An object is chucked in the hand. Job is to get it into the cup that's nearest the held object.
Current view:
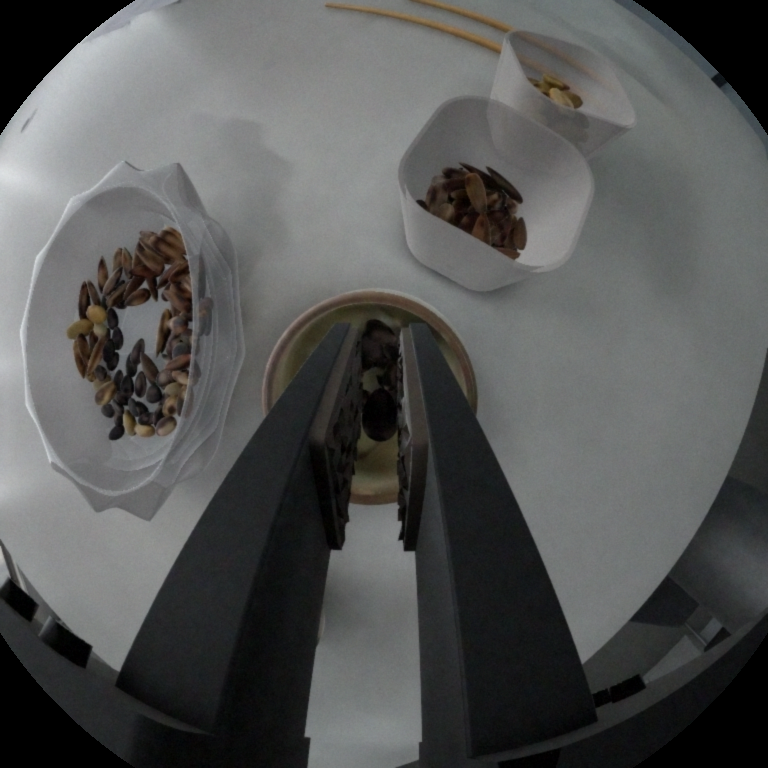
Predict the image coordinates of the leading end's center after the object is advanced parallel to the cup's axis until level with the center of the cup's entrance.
(381, 412)
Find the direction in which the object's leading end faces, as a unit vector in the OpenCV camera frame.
[-0.05, 0.07, 1.00]
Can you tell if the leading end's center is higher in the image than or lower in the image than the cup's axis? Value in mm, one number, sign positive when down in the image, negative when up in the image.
2.2
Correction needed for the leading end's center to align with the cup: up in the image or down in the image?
Up
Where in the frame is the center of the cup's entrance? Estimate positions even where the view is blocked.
(366, 404)
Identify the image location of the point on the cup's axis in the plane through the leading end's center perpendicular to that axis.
(365, 406)
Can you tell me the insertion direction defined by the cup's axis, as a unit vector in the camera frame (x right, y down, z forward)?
[0.03, -0.10, 0.99]
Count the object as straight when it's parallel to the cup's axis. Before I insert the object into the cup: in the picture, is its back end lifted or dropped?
Lifted
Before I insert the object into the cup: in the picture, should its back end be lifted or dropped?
Dropped
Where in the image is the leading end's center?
(380, 414)
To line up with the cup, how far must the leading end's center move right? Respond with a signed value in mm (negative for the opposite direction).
-4.2
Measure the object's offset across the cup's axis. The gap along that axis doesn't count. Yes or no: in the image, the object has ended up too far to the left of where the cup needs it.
No
